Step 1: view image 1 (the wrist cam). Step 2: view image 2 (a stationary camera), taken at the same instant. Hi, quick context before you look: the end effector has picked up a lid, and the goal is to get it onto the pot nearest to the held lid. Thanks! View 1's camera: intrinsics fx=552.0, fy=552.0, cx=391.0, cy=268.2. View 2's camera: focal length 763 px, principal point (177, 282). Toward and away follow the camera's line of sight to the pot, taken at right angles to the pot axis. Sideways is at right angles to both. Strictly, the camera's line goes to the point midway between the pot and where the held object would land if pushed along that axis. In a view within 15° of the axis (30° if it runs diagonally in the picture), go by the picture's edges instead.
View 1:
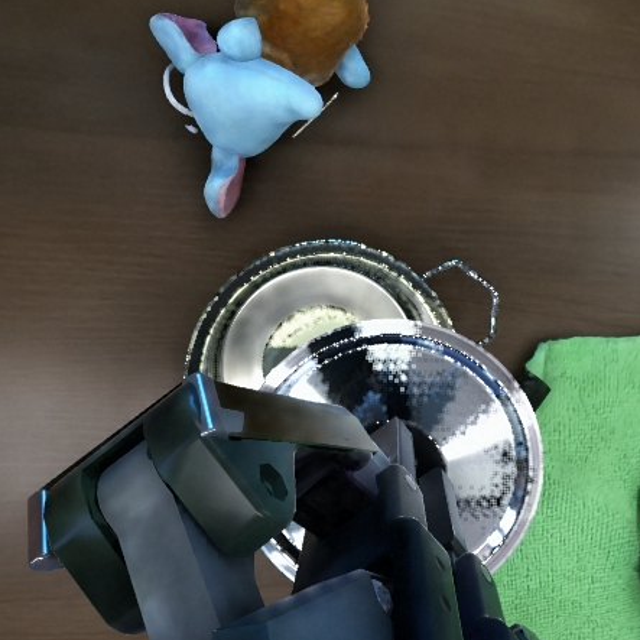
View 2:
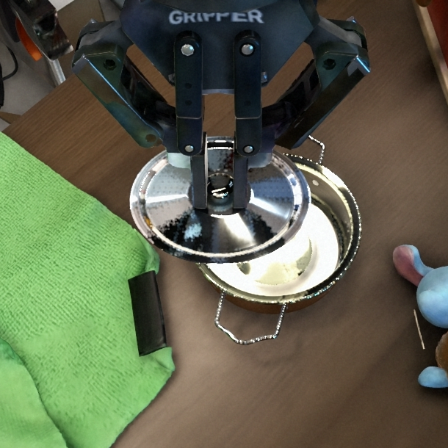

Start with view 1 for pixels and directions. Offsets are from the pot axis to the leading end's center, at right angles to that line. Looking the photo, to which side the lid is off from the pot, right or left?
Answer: Right

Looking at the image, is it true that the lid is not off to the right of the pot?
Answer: No

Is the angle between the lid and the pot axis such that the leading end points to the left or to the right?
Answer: right

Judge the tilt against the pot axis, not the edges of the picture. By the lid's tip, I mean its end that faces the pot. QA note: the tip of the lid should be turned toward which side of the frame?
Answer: Left

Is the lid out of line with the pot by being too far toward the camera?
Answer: No
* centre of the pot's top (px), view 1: (330, 378)
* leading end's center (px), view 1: (390, 467)
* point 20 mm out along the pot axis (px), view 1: (336, 391)
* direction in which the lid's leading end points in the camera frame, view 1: [-0.02, -0.12, 0.99]
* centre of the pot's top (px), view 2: (272, 224)
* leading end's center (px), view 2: (219, 198)
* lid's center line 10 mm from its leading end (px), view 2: (219, 185)
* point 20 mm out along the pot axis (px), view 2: (273, 205)
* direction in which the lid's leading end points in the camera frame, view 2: [0.04, 0.62, 0.78]
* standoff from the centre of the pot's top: 25.0 mm
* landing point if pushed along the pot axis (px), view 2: (221, 221)
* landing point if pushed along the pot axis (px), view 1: (375, 442)
